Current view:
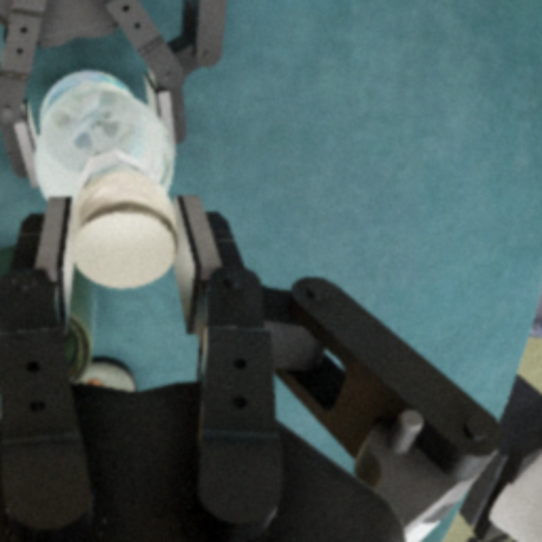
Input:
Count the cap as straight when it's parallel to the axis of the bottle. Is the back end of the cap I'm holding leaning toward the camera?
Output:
No.
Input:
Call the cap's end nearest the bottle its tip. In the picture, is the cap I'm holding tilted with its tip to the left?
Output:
No
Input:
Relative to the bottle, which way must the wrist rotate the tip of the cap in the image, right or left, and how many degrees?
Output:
Left, 9.9 degrees
